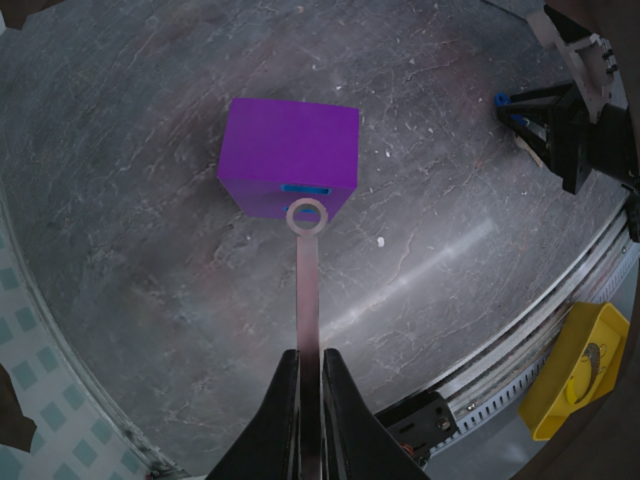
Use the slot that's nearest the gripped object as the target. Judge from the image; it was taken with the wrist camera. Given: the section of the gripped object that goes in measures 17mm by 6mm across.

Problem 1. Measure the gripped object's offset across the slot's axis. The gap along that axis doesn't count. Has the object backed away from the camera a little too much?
No
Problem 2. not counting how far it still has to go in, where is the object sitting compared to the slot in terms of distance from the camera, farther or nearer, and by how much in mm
nearer, 3.1 mm
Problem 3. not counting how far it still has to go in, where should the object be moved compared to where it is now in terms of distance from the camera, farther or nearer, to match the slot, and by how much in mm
farther, 3.1 mm
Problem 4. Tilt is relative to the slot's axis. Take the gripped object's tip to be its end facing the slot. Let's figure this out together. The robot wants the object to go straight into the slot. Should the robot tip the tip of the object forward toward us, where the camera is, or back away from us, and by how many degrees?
Forward toward us, 11 degrees.
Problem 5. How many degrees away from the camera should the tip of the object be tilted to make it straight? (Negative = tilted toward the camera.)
-11°
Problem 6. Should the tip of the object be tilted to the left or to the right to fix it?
The tip should be tilted to the right.
